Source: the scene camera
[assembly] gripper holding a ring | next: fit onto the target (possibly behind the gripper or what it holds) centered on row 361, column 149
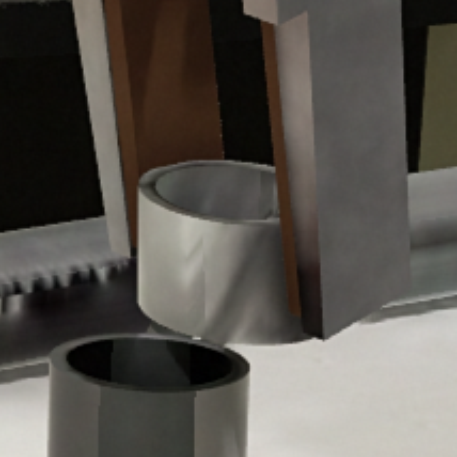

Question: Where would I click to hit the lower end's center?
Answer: (234, 313)
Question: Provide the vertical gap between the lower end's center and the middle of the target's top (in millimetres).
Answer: 4.7 mm
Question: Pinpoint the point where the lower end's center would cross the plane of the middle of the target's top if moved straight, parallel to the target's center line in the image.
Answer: (232, 348)
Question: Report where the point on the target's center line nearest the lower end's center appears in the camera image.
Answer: (151, 325)
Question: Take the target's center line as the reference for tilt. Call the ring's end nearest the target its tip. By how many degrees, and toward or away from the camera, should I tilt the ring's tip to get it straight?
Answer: 5 degrees, toward the camera.
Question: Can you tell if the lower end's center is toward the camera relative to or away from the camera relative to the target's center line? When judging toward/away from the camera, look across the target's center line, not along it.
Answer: Away
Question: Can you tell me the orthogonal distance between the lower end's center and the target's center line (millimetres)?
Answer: 13.1 mm
